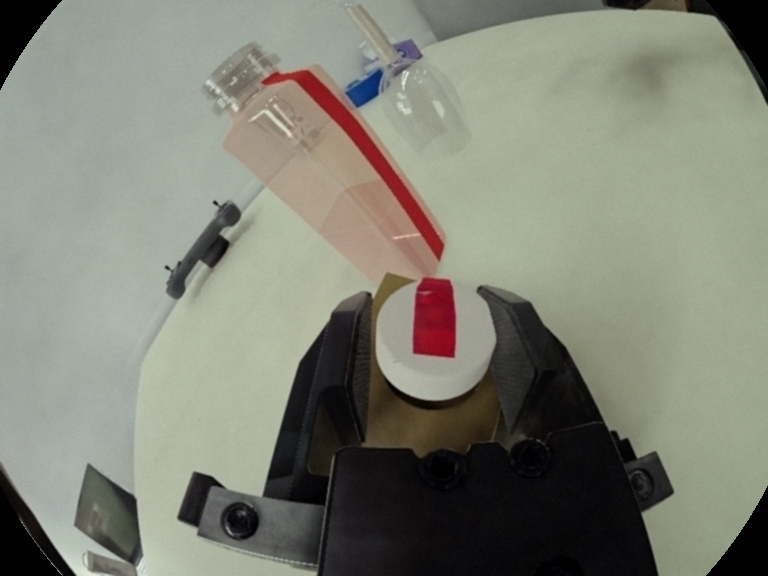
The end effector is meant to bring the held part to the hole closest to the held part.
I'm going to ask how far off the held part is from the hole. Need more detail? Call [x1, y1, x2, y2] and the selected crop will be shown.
[370, 280, 560, 470]
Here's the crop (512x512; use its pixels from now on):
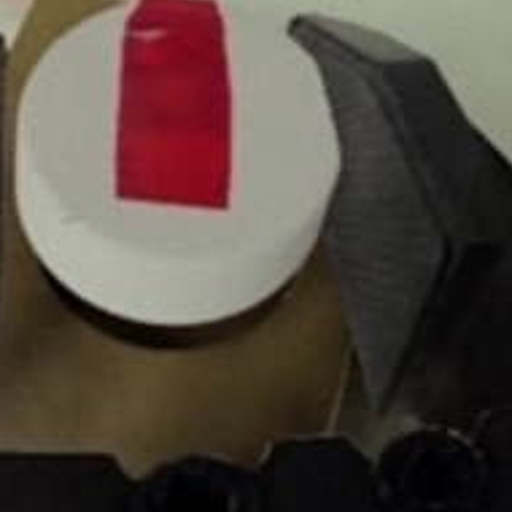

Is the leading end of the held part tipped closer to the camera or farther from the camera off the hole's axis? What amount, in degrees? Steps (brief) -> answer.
Leading end at (173, 177)
10 mm back along its center line: (180, 135)
If it were straight, that would be at (178, 143)
The difference has a component of 9.3 px farther from the camera
At about 7.59 px/mm, that's 9.3 / 7.59 = 1.2 mm
Its rear end leans asin(1.2 / 10) = 7° that way, so its leading end points closer to the camera
=> 7° closer

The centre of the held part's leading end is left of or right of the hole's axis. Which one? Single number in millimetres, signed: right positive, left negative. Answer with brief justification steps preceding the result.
Leading end at (173, 177), hole at (174, 208)
Gap along the axis ≈ 12.4 mm
Pushed straight in, it lands at (168, 211)
Its miss has a component of 5.7 px left
Scale that way ≈ 6.98 px/mm
Offset = 5.7 / 6.98 = 0.8 mm
=> -0.8

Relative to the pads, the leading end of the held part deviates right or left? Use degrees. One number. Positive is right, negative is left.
-1
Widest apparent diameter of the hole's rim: 286 px
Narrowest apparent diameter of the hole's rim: 265 px
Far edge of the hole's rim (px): (193, 83)
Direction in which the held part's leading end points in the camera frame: [0.06, 0.66, 0.75]
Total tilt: 7°
